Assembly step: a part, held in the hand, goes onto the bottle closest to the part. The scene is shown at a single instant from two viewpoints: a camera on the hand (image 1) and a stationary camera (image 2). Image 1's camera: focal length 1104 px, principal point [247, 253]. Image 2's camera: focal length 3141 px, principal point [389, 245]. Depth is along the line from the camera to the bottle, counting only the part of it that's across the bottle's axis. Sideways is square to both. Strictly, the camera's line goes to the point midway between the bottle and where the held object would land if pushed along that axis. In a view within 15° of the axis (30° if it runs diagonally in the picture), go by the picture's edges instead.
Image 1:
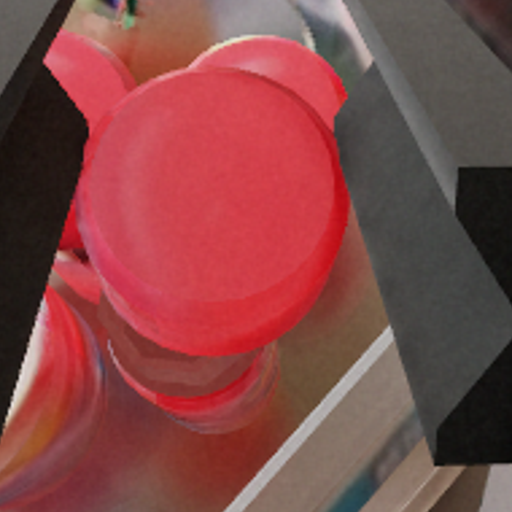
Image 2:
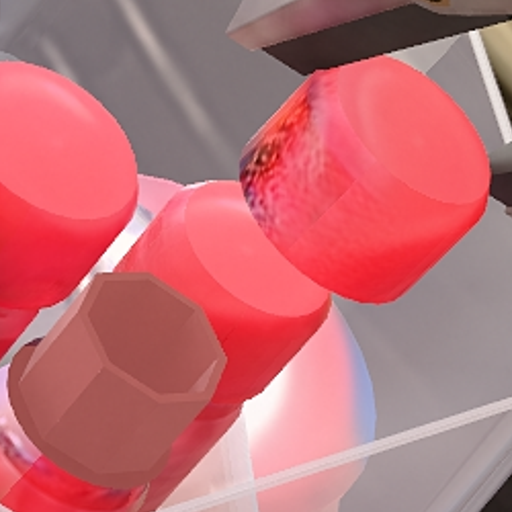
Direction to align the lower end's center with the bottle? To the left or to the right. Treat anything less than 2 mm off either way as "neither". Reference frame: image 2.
Left
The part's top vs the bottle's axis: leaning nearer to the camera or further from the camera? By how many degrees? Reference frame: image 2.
3.6 degrees further
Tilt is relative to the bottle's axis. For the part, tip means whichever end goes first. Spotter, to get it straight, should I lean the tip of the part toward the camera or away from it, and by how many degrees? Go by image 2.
Away from the camera, 3.6°
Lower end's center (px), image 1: [213, 237]
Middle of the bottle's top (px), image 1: [174, 295]
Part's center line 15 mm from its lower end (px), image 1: [212, 196]
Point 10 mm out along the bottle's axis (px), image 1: [167, 281]
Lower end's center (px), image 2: [326, 218]
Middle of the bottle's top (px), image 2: [153, 336]
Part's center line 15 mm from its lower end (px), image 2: [394, 148]
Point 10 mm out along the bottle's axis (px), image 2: [190, 292]
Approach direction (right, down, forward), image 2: [-0.54, 0.60, 0.58]
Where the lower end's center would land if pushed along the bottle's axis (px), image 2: [203, 359]
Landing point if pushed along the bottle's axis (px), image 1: [228, 289]
